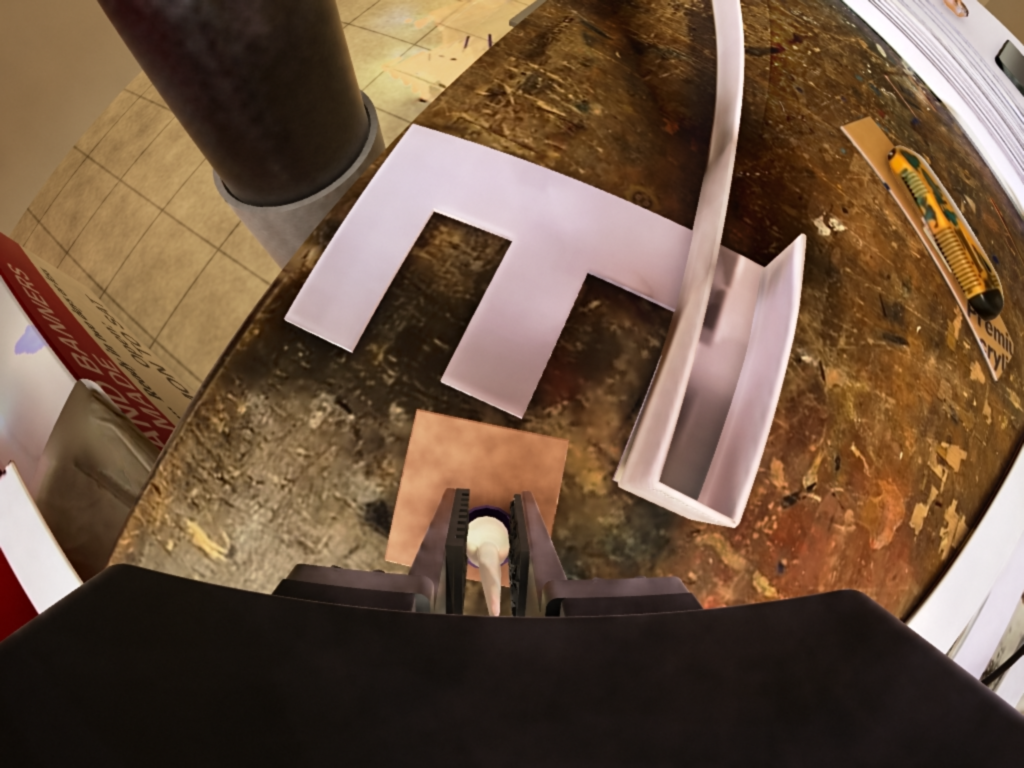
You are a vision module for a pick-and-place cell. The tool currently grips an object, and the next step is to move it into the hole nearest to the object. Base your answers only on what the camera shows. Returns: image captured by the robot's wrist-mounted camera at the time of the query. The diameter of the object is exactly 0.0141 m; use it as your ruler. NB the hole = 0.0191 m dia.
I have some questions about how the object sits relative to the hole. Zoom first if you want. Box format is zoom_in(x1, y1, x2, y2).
zoom_in(440, 500, 540, 600)
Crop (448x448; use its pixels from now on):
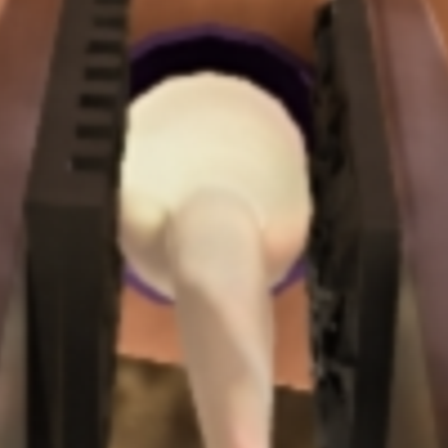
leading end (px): [206, 172]
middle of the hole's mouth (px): [208, 168]
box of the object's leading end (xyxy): [104, 72, 308, 271]
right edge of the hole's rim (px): [344, 168]
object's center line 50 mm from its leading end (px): [224, 339]
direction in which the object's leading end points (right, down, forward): [-0.07, 0.14, 0.99]
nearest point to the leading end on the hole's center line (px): [208, 172]
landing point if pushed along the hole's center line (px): [207, 169]
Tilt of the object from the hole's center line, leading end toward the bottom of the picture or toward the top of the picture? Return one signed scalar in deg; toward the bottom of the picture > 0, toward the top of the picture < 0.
-5
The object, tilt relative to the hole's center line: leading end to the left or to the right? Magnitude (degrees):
left, 1°
